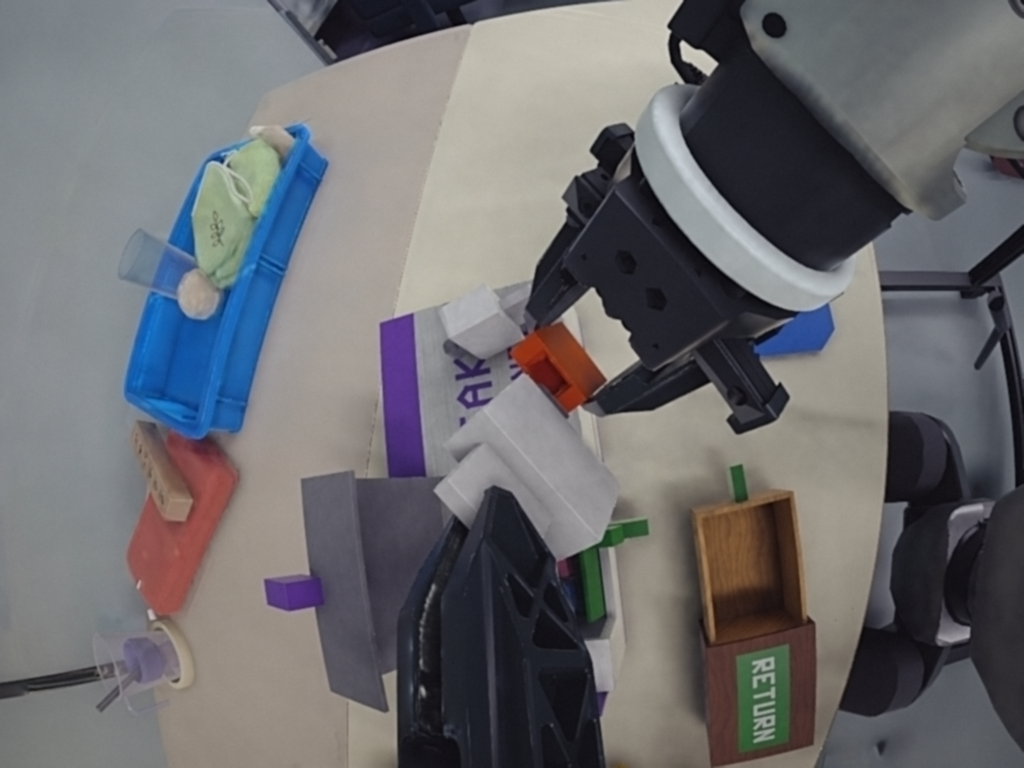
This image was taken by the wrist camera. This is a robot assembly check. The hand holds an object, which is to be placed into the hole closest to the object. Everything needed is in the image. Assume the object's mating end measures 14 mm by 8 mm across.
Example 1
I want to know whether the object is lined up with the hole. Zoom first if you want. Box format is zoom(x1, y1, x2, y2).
zoom(390, 290, 670, 570)
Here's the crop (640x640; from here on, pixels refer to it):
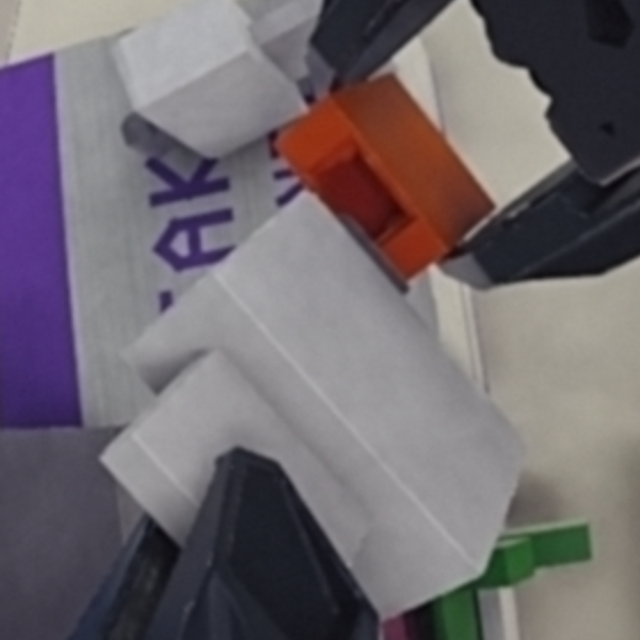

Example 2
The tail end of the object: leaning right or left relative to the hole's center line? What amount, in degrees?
right, 5°

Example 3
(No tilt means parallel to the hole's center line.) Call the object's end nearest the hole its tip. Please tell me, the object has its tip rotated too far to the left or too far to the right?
Too far to the left.

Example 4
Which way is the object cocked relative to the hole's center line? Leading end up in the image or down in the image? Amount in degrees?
up, 4°

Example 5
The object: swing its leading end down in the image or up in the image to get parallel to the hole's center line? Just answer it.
down

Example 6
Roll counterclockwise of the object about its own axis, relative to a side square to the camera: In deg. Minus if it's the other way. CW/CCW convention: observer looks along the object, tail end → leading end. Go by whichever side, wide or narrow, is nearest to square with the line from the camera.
-11

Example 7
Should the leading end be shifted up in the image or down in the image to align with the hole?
up

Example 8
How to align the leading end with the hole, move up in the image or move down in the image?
up

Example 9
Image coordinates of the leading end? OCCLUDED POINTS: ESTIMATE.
[365, 257]

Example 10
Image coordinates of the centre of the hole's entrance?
[359, 195]

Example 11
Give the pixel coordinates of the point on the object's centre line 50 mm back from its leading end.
[205, 450]

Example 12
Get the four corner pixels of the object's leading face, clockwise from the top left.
[321, 236], [352, 211], [410, 278], [378, 302]

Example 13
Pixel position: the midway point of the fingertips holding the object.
[213, 483]

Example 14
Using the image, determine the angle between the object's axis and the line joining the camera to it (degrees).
30°

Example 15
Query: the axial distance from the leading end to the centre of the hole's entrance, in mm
21.5 mm

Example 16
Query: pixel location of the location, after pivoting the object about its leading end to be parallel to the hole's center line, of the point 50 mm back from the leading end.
[165, 410]

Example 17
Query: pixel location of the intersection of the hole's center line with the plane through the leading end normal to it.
[298, 234]

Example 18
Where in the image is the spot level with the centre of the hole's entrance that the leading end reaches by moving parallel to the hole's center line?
[419, 215]
